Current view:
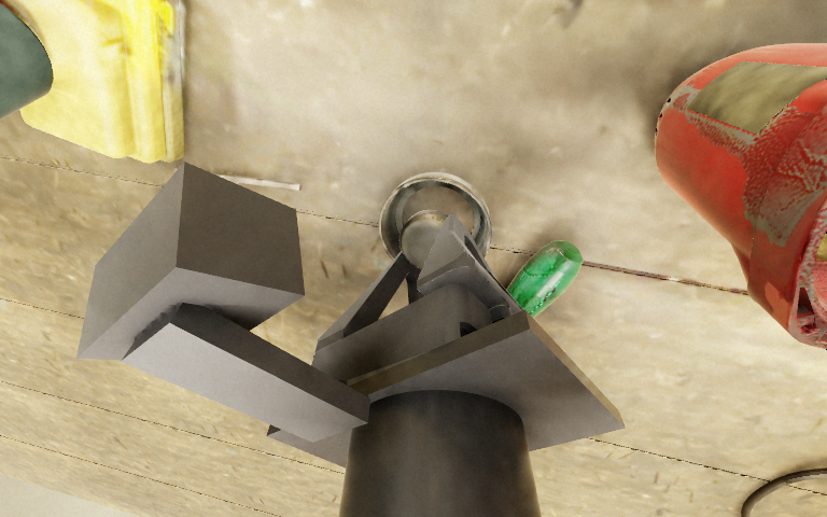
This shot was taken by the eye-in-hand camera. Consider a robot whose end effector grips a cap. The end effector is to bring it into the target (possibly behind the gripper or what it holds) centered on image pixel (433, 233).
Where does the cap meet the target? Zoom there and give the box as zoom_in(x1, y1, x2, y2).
zoom_in(350, 110, 570, 330)
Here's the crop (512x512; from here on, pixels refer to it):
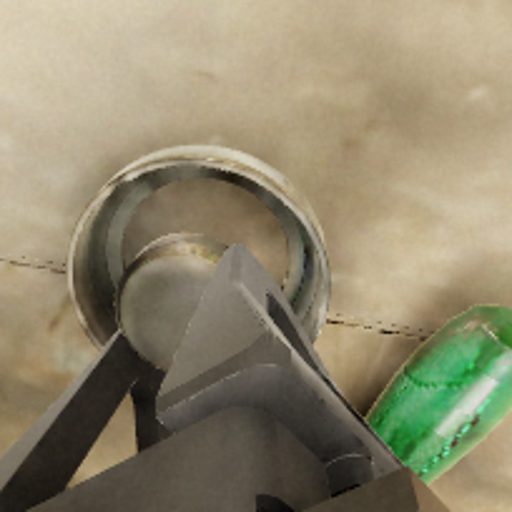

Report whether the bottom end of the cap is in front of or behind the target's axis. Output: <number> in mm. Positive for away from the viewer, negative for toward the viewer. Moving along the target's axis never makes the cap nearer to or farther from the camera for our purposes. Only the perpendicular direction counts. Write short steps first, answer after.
Leading end at (191, 297), target at (194, 287)
Gap along the axis ≈ 2.6 mm
Pushed straight in, it lands at (192, 292)
Its miss has a component of 4.6 px away from the viewer
Scale that way ≈ 3.75 px/mm
Offset = 4.6 / 3.75 = 1.2 mm
Answer: 1.2

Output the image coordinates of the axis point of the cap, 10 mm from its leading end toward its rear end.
(181, 313)

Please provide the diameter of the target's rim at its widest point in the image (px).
251 px

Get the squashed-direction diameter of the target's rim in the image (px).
222 px

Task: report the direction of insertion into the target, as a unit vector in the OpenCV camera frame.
[0.20, -0.51, 0.84]

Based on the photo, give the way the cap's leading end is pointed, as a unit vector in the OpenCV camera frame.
[0.25, -0.42, 0.87]

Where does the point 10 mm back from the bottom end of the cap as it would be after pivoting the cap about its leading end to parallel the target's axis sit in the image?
(184, 317)
